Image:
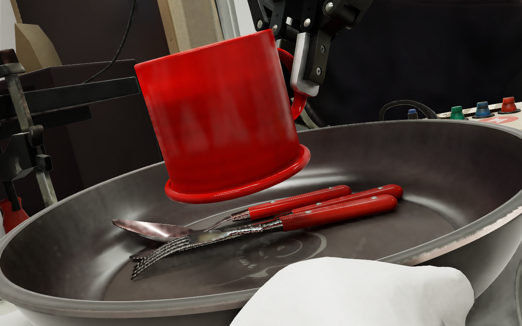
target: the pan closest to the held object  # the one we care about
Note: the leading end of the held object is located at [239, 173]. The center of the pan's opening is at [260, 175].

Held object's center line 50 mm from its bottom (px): [217, 95]
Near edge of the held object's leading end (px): [242, 199]
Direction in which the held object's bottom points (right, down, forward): [0.25, 0.93, 0.29]
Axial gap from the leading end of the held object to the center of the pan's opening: 5.4 mm
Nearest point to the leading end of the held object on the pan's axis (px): [258, 167]
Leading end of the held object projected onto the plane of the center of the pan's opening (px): [240, 182]
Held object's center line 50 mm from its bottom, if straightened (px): [222, 94]
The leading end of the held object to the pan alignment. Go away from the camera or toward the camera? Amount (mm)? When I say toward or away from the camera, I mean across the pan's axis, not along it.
Can't tell exactly from this view: somewhere between 2.0 mm toward and 10.0 mm away. I'd look again from closer, or from another side.
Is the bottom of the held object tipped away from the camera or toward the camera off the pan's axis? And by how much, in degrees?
Away, 5.0°
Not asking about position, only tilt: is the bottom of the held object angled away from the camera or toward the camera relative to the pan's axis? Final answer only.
Away
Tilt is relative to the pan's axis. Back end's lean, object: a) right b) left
b
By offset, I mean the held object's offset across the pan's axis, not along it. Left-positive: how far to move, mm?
-12.8 mm
